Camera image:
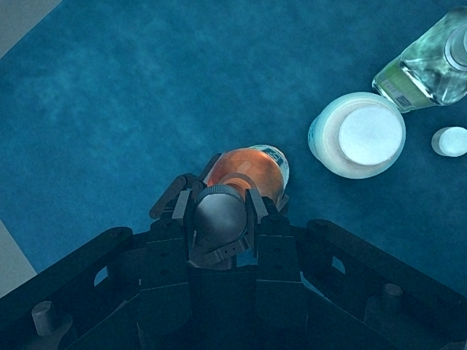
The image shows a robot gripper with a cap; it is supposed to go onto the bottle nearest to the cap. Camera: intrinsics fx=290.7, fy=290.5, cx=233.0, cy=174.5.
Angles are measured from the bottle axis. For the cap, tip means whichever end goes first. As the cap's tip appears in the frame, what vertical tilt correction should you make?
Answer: Tip tilted down

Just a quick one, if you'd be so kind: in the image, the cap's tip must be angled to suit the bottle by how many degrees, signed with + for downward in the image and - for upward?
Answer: +4°

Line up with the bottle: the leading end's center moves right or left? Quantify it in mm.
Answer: 0 mm

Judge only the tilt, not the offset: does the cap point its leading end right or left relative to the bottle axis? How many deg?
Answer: 16° left

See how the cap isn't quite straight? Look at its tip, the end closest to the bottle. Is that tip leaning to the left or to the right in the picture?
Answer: Left

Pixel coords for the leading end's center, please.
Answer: (220, 209)

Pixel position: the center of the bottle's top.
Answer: (231, 199)

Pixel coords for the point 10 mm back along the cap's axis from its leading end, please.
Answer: (220, 214)

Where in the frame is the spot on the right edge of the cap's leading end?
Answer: (245, 208)

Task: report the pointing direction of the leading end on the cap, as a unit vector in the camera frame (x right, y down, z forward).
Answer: [-0.06, -0.19, 0.98]

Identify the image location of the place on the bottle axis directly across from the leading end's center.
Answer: (219, 209)

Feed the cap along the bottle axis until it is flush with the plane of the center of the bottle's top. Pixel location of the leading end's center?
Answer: (231, 199)

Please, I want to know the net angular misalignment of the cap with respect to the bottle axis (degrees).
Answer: 16
